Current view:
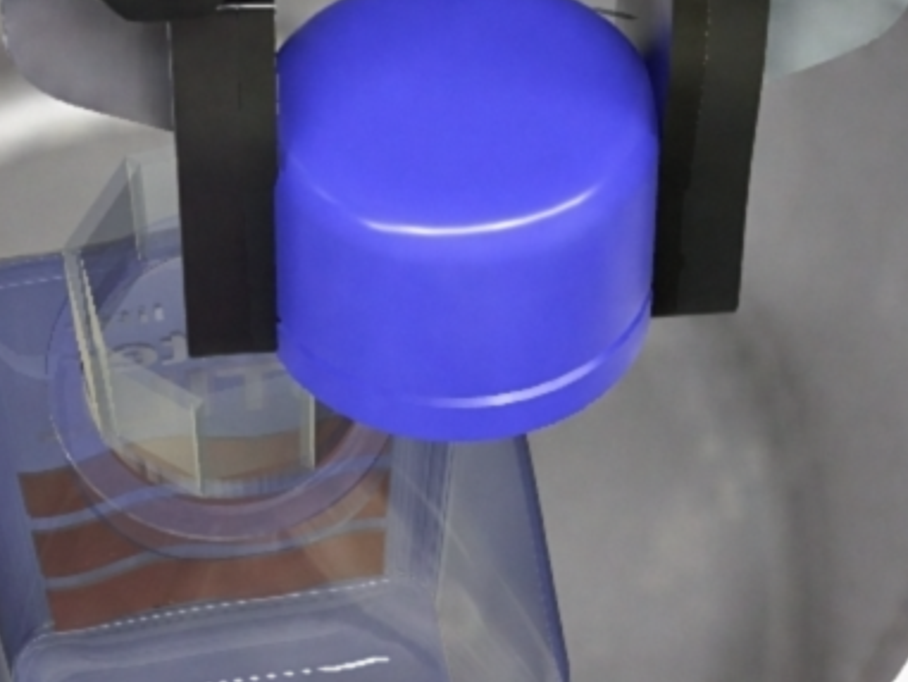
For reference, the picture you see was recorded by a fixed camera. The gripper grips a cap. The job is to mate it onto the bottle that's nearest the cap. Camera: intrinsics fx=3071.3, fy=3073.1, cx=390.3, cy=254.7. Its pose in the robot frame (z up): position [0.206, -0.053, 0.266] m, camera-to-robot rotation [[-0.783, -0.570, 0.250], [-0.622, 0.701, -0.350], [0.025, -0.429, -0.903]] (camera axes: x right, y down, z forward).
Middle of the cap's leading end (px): [456, 291]
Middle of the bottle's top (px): [218, 267]
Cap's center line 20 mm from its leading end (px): [458, 111]
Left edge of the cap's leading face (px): [259, 292]
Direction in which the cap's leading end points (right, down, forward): [0.01, 0.69, 0.72]
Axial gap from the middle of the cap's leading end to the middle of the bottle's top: 0.78 cm
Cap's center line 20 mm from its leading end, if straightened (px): [467, 179]
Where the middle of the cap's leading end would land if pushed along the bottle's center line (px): [451, 331]
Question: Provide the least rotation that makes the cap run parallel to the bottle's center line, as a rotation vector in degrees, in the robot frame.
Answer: [-13, -13, 0]
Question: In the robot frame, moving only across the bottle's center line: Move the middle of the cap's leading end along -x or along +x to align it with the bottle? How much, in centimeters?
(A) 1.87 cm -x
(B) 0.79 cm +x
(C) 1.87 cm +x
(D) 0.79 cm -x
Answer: C
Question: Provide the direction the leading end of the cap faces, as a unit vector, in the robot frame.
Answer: [-0.22, 0.23, -0.95]
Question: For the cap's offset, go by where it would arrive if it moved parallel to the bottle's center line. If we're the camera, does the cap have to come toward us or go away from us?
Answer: away from us
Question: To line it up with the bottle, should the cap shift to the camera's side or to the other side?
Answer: the other side
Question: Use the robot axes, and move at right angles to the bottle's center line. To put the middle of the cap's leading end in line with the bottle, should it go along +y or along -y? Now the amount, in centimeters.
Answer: +y, 0.77 cm
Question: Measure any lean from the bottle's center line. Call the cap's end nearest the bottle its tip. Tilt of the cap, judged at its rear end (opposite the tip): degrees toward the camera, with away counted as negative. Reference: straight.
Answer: -18°
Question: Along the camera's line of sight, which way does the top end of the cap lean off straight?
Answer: Away from the camera
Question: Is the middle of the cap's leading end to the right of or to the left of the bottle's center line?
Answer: Right
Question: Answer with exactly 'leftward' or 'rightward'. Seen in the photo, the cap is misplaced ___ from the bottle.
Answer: rightward
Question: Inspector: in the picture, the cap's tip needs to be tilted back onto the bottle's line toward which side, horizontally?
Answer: Left
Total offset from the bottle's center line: 2.02 cm
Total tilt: 18°
